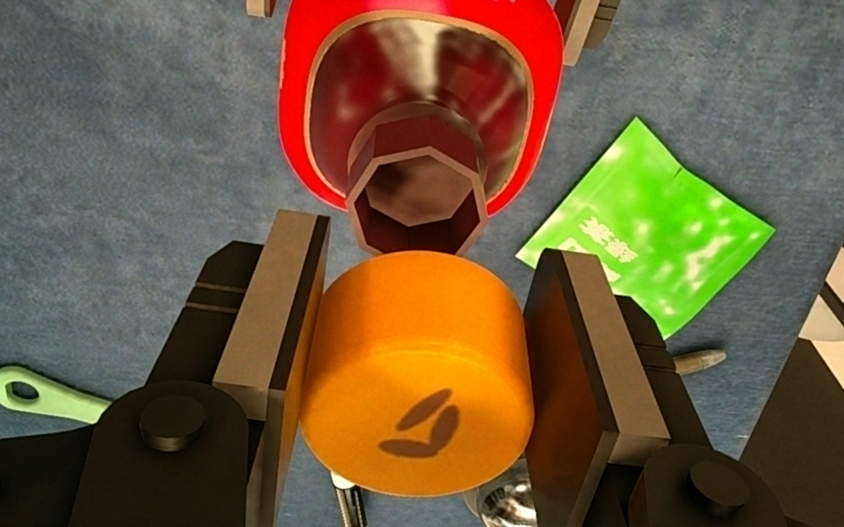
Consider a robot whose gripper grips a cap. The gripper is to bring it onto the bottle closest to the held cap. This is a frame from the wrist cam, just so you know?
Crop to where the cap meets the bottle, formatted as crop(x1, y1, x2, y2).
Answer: crop(230, 20, 630, 420)
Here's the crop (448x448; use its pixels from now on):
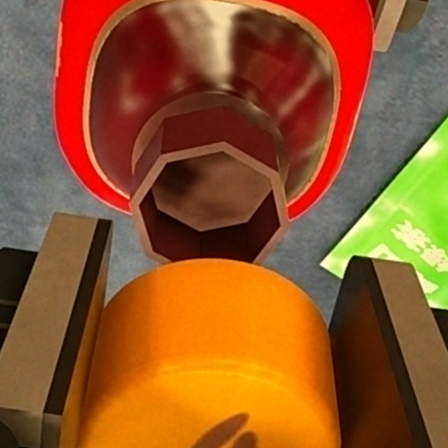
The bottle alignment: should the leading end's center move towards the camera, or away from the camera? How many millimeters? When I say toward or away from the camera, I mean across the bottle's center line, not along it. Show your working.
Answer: Leading end at x=211, y=351, bottle at x=210, y=215
Gap along the axis ≈ 28.5 mm
Pushed straight on, it lands at x=211, y=238
Its miss has a component of 22.5 px away from the camera
Scale that way ≈ 5.58 px/mm
Offset = 22.5 / 5.58 = 4.0 mm
Answer: 4.0 mm towards
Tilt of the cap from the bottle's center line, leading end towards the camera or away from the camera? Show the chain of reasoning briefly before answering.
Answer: Leading end at x=211, y=351
10 mm back along its center line: x=210, y=408
If it were straight, that would be at x=211, y=403
The difference has a component of 5.3 px away from the camera
At about 6.32 px/mm, that's 5.3 / 6.32 = 0.8 mm
Its tail end leans asin(0.8 / 10) = 5° that way, so its leading end points towards the camera
Answer: towards
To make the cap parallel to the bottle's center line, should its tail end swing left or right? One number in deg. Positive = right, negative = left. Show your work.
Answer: Leading end at x=211, y=351
10 mm back along its center line: x=210, y=408
If it were straight, that would be at x=211, y=403
The difference has a component of 1.1 px left
At about 8.38 px/mm, that's 1.1 / 8.38 = 0.1 mm
Its tail end leans asin(0.1 / 10) = 1° that way, so its leading end points right
Answer: +1
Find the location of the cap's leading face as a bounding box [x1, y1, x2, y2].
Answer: [93, 256, 329, 430]
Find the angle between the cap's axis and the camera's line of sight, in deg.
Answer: 43
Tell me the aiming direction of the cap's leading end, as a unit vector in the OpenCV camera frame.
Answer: [0.01, -0.61, 0.79]
